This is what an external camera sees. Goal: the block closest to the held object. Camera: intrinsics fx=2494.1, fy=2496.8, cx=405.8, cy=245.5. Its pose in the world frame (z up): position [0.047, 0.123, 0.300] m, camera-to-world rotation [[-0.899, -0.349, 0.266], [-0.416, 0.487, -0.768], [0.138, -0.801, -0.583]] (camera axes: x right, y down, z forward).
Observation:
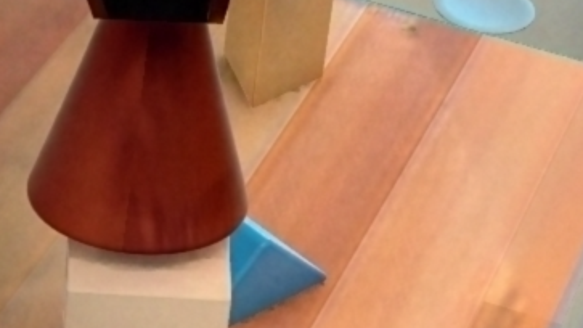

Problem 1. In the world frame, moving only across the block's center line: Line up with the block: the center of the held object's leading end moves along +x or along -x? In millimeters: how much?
-x, 6.7 mm
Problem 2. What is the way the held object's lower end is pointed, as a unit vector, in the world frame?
[-0.05, 0.09, -0.99]
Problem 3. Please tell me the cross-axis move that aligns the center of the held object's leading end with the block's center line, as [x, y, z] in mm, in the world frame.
[-6.7, 7.1, 0.0]
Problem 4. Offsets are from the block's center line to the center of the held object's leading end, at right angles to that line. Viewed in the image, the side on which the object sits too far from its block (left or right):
Left
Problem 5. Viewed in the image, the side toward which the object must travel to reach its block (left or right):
Right
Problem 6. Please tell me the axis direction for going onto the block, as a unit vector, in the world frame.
[0.00, 0.00, -1.00]
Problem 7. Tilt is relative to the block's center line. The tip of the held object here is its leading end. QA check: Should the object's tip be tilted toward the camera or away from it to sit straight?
The tip should be tilted 5.8° away from the camera.
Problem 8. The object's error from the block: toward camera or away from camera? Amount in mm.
Away from camera, 9.3 mm.
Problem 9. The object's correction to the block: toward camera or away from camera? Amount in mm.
Toward camera, 9.3 mm.
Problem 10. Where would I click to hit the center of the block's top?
(149, 244)
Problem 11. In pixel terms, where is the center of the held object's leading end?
(137, 201)
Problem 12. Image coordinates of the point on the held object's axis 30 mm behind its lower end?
(151, 50)
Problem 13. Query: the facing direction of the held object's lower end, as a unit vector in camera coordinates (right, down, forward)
[-0.13, 0.86, 0.50]
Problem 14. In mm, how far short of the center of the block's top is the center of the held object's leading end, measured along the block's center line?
2.4 mm
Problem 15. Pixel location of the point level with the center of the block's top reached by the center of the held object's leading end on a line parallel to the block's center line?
(136, 212)
